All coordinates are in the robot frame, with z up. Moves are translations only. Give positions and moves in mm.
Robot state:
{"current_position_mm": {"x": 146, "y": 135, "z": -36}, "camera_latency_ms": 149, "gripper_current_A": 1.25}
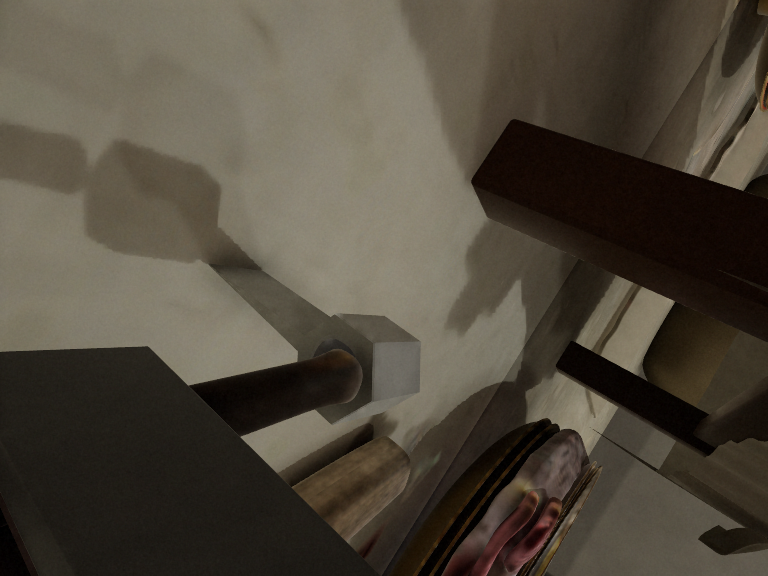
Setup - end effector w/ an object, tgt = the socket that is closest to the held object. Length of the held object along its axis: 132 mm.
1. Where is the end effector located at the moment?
{"x": 146, "y": 135, "z": -36}

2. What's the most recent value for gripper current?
1.25 A
